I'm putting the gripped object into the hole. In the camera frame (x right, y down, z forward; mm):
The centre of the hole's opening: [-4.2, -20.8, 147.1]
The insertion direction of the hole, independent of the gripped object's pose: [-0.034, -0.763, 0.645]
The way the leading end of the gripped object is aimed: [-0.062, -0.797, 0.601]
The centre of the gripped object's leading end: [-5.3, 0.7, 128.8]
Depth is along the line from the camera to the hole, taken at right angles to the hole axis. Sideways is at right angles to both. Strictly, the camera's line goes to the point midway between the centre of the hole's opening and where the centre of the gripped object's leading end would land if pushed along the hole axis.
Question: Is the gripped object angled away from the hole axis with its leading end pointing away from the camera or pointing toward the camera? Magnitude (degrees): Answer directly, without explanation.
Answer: Toward, 3.2°
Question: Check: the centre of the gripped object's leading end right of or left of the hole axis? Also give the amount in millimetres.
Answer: Left, 2.0 mm
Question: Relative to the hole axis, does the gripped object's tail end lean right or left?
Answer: Right
